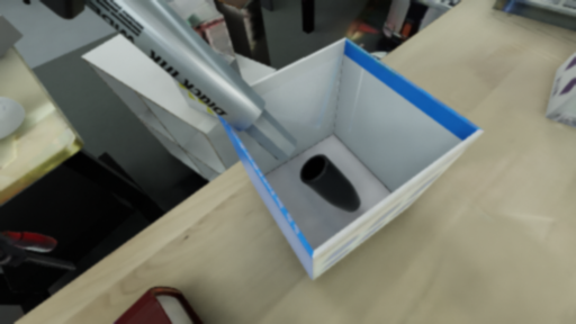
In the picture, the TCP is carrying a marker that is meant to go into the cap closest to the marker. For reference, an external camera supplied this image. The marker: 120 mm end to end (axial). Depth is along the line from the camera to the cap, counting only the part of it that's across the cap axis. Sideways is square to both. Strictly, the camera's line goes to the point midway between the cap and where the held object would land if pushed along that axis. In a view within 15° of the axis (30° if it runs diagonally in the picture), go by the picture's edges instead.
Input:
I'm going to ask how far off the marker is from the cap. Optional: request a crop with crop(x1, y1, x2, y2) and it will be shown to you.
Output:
crop(190, 70, 330, 210)
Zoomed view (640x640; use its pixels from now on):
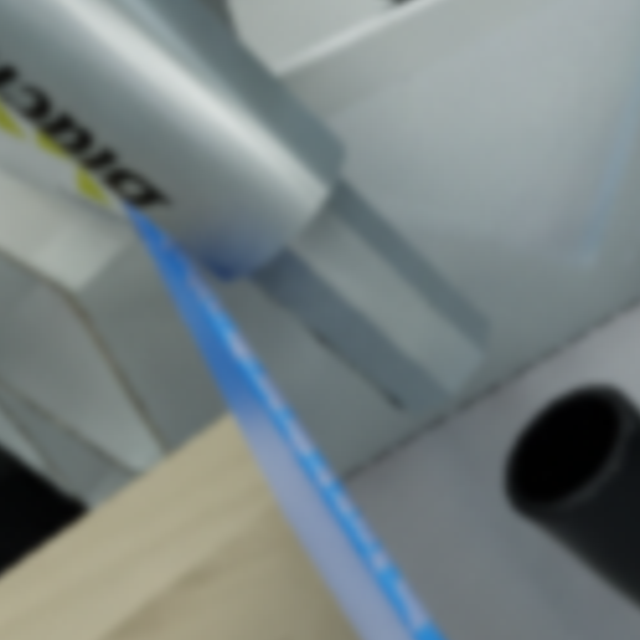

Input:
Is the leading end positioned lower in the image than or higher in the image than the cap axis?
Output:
lower

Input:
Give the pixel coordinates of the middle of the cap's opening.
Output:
(565, 448)

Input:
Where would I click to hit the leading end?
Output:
(441, 363)

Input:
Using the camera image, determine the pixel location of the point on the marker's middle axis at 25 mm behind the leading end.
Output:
(300, 236)

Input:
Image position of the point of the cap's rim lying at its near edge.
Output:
(596, 476)

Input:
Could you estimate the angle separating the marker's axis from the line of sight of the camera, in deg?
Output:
61°

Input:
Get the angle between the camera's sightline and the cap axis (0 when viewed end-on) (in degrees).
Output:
53°

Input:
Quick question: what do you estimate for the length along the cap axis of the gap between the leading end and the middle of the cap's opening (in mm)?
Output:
22.7 mm

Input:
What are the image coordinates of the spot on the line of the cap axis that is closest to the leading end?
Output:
(459, 350)

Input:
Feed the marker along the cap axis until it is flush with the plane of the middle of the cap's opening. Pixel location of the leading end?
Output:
(547, 459)

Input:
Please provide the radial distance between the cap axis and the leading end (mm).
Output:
3.1 mm
